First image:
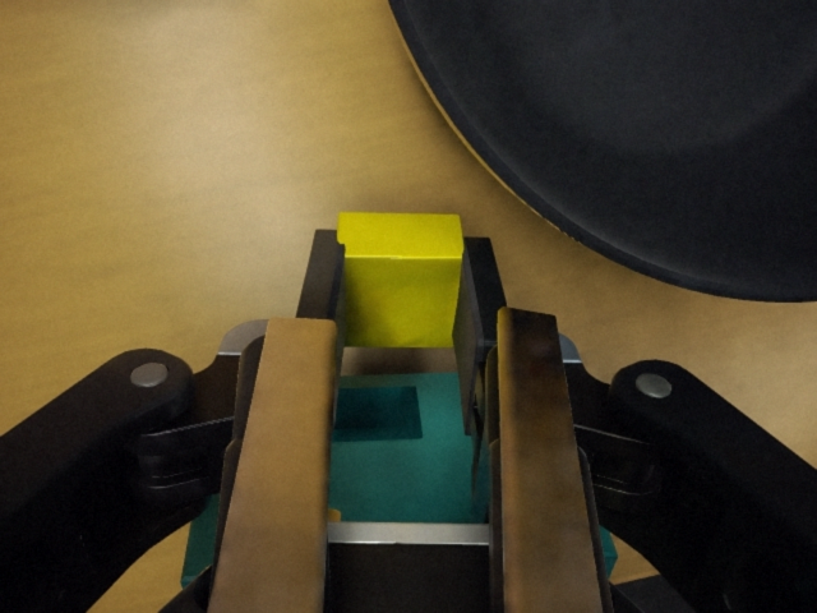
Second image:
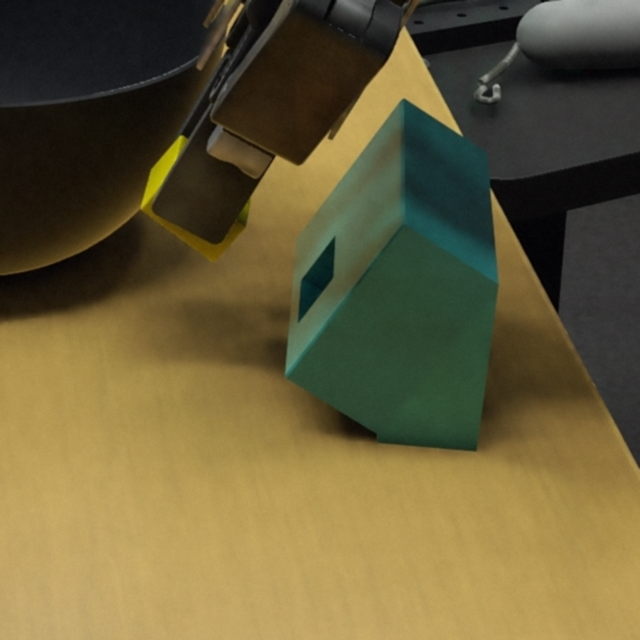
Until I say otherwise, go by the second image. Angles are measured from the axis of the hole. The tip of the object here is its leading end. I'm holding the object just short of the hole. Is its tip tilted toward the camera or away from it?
Away from the camera.
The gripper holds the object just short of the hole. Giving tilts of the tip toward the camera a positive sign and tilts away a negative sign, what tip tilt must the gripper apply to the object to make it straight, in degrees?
+2°
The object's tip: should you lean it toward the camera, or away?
toward
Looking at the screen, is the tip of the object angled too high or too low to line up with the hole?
Too low
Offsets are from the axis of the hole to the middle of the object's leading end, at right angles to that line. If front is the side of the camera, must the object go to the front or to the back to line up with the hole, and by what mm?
To the front, 7.8 mm.
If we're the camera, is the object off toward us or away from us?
away from us
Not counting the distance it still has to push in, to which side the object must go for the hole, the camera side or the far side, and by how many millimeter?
To the camera side, 7.8 mm.
